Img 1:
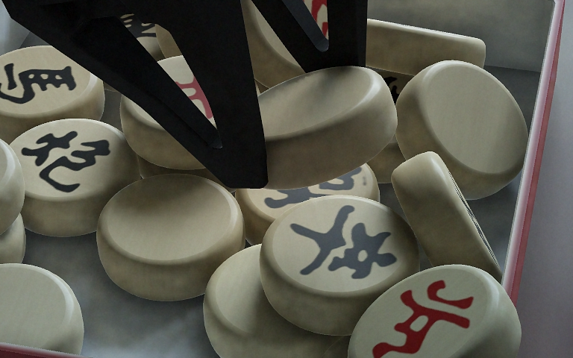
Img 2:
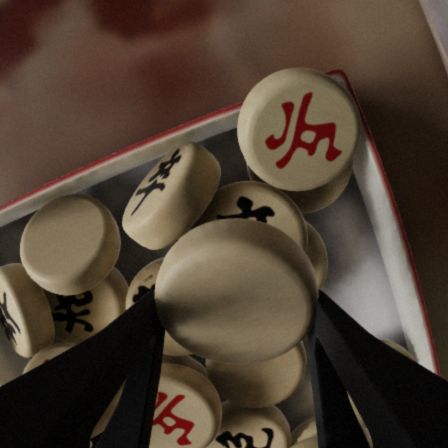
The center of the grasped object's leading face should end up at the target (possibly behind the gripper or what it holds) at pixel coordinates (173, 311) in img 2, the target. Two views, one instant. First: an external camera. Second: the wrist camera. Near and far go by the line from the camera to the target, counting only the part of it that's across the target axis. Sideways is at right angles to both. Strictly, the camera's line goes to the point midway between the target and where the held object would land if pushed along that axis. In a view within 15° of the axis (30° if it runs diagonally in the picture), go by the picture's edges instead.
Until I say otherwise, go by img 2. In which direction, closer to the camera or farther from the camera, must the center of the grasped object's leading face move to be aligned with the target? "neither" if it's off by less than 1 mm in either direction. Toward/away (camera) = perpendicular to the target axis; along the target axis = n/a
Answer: Farther
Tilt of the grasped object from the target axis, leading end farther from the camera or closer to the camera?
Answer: Closer
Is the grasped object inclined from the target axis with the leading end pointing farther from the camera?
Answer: No
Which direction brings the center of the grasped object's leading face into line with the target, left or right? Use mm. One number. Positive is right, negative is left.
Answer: -17
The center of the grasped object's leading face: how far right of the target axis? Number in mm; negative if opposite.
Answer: 17
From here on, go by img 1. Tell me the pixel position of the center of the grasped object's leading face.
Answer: (322, 151)
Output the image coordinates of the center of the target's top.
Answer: (306, 183)
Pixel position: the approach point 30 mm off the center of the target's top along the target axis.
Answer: (304, 108)
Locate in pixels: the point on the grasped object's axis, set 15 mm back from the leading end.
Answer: (304, 104)
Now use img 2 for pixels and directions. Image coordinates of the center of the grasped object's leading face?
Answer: (238, 280)
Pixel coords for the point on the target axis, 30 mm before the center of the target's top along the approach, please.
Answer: (159, 336)
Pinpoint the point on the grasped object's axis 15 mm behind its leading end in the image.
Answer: (234, 312)
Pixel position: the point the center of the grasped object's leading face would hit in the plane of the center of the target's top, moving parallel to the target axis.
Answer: (240, 255)
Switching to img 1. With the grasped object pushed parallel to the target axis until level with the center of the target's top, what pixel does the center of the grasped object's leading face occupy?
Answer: (323, 267)
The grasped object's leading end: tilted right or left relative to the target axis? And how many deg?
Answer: Right, 18°
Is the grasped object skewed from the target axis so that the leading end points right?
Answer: Yes
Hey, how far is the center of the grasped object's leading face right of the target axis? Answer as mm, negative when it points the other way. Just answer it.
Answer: 5
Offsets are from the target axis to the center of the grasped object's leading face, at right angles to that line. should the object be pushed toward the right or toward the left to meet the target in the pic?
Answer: toward the left
